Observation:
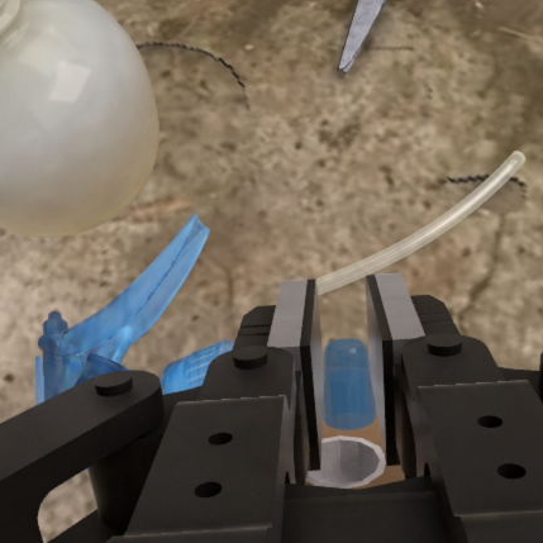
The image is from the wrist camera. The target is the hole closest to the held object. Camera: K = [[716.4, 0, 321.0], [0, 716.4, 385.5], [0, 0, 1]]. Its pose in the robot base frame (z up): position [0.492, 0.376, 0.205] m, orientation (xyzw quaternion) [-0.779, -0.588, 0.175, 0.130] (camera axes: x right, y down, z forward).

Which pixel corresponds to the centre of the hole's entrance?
(340, 461)
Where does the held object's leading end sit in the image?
(349, 419)
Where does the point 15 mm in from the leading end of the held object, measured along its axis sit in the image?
(345, 353)
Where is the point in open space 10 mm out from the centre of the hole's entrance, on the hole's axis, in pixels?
(338, 423)
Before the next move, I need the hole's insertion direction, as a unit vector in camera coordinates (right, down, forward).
[0.05, 0.87, 0.49]
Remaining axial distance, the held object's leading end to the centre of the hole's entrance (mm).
12.0 mm
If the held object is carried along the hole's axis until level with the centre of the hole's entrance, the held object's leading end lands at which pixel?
(351, 465)
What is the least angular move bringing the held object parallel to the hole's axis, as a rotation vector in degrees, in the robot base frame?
[1, 8, -1]
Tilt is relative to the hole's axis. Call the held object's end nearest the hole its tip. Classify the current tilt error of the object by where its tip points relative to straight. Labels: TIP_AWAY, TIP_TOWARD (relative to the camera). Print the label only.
TIP_TOWARD
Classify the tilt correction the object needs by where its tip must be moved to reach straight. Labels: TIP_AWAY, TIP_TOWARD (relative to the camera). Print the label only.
TIP_AWAY
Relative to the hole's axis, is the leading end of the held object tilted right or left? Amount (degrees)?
Right, 0.7°
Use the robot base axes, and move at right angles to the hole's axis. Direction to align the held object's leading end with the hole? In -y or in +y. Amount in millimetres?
-y, 2.0 mm
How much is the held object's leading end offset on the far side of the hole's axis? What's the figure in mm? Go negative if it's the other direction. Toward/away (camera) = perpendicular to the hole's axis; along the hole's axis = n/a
-1.9
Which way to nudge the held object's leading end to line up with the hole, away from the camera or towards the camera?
Away
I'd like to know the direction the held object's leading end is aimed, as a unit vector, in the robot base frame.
[0.67, -0.19, -0.72]
